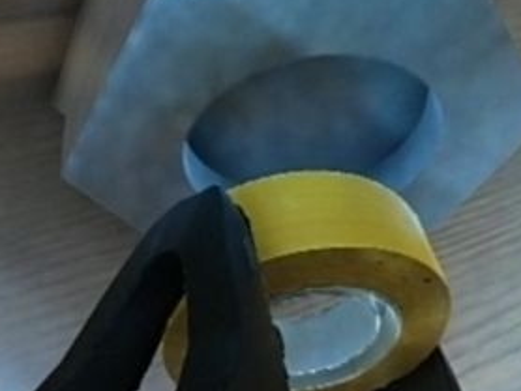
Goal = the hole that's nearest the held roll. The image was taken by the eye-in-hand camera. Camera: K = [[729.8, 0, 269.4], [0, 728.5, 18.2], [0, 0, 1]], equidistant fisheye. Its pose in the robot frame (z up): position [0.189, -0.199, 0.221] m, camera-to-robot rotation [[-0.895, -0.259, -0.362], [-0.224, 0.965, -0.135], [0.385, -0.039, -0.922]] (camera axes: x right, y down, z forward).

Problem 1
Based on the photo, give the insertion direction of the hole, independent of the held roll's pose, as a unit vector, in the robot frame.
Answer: [0.00, -0.69, -0.72]

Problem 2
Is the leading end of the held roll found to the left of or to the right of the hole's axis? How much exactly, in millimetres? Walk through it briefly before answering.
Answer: Leading end at [291, 269], hole at [314, 151]
Gap along the axis ≈ 29.9 mm
Pushed straight in, it lands at [272, 157]
Its miss has a component of 42.4 px to the left
Scale that way ≈ 4.39 px/mm
Offset = 42.4 / 4.39 = 9.7 mm
Final answer: 9.7 mm left

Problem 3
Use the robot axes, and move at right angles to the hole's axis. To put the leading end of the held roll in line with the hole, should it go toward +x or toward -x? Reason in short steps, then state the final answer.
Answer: Move to the right ≈ 9.7 mm, along [-0.83, -0.40, 0.38]
Move further from the camera ≈ 0.6 mm, along [-0.56, 0.60, -0.57]
x: 9.7 × -0.83 + 0.6 × -0.56 = -8.4 mm
Final answer: -x

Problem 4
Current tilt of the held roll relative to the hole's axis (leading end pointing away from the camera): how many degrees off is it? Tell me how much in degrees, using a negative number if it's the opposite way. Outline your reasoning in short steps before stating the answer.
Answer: If it were straight, the held roll would be seen about 60° from end-on
It's seen about 51° from end-on
Its tail end leans 60 - 51 = 9° nearer to the camera, so its leading end points further from the camera
Final answer: 9

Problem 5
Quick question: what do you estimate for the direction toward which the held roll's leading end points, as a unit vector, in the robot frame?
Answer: [-0.04, -0.55, -0.83]

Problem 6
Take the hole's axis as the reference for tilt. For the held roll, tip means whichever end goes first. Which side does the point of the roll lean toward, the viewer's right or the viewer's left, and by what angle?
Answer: The viewer's left, 4°
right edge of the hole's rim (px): [442, 125]
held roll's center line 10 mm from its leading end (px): [301, 307]
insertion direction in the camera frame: [-0.12, -0.64, 0.76]
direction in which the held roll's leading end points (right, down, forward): [-0.16, -0.49, 0.86]
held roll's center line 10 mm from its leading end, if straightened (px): [299, 312]
